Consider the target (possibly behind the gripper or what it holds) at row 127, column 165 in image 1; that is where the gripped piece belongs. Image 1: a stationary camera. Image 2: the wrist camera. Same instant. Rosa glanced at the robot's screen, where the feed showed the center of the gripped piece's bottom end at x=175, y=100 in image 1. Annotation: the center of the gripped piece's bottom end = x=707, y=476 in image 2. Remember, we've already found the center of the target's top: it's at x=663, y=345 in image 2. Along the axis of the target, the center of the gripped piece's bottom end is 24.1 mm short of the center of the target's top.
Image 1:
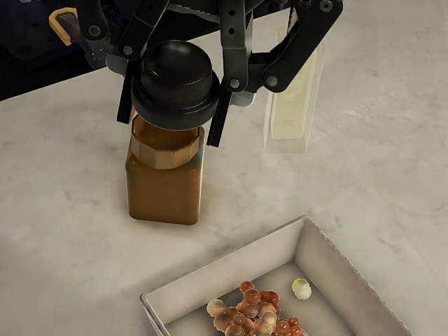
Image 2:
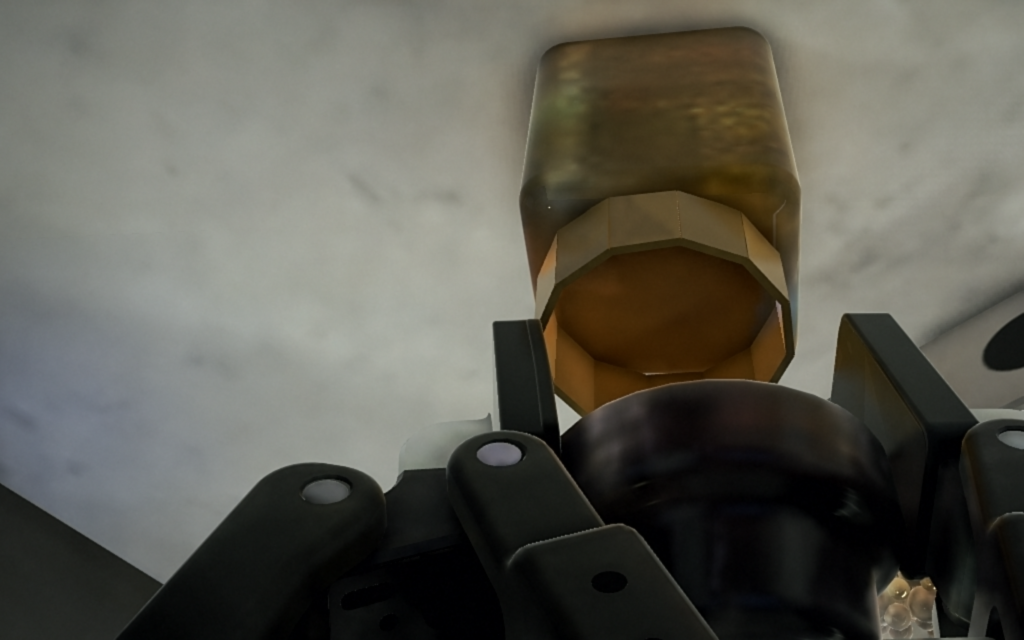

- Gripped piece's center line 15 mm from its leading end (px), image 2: x=718, y=573
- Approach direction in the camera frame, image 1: [-0.08, 0.67, 0.74]
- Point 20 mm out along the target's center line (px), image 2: x=669, y=438

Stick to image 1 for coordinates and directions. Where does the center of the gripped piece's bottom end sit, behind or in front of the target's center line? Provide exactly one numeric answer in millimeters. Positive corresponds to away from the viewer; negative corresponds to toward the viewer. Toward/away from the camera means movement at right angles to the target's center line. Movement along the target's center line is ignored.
-3.8

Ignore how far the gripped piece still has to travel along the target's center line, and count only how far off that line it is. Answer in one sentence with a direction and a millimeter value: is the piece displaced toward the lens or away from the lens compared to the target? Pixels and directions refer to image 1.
It is displaced 3.8 mm toward the lens.
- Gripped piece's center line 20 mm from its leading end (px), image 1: x=176, y=76

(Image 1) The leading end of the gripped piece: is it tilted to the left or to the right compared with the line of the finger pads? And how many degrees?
4 degrees right
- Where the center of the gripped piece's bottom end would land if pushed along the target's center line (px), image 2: x=696, y=360
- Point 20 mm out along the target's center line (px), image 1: x=166, y=101
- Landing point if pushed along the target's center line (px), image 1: x=173, y=132
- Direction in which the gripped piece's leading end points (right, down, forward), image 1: [-0.09, 0.57, 0.82]

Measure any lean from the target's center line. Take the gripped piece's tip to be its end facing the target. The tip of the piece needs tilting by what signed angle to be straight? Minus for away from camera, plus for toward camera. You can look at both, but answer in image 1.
+7°

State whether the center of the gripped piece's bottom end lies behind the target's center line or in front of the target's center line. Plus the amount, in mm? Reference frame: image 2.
3.5 mm behind

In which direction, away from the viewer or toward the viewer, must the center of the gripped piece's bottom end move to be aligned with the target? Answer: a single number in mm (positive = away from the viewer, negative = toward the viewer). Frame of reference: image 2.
-3.5
